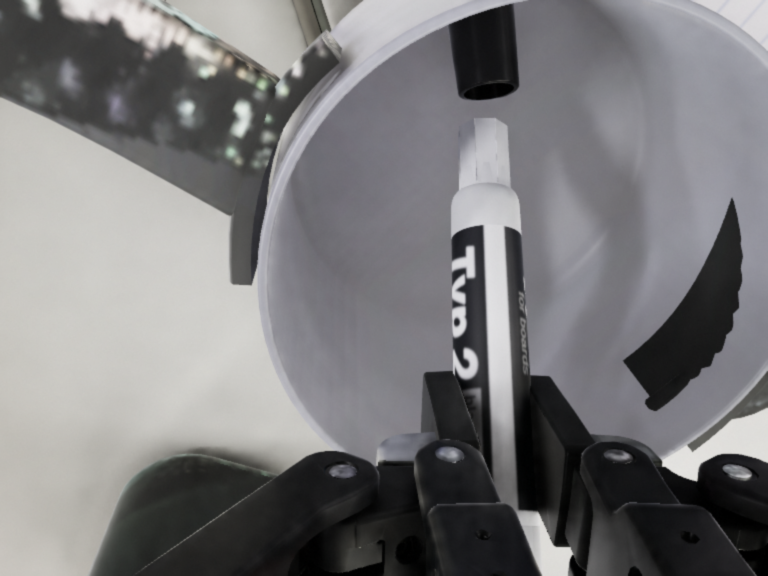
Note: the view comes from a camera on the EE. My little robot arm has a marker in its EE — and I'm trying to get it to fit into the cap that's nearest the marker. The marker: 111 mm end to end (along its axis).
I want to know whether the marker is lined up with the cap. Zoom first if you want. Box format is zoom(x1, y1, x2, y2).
zoom(330, 40, 630, 340)
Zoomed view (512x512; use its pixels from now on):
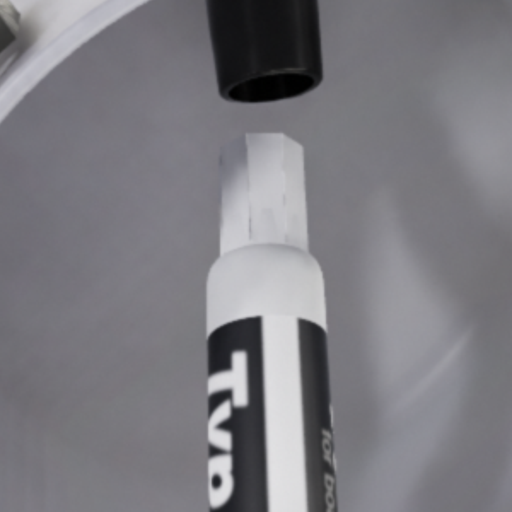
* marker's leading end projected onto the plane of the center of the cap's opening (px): [251, 82]
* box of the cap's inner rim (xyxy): [228, 73, 313, 102]
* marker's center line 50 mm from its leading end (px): [271, 471]
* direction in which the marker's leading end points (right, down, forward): [0.01, -0.94, 0.34]
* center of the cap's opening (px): [271, 88]

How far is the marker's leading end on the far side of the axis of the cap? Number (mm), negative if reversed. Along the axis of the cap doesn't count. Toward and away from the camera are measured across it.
-4

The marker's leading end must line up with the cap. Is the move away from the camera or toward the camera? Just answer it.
away
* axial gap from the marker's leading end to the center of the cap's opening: 11 mm
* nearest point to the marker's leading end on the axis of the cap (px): [278, 159]
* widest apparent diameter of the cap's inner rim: 86 px
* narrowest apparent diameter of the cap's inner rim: 26 px

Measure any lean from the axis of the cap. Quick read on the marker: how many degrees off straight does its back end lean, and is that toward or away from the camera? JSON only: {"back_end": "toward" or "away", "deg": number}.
{"back_end": "toward", "deg": 18}

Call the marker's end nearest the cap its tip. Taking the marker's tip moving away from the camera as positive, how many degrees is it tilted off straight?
18°
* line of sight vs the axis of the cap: 73°
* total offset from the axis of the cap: 5 mm
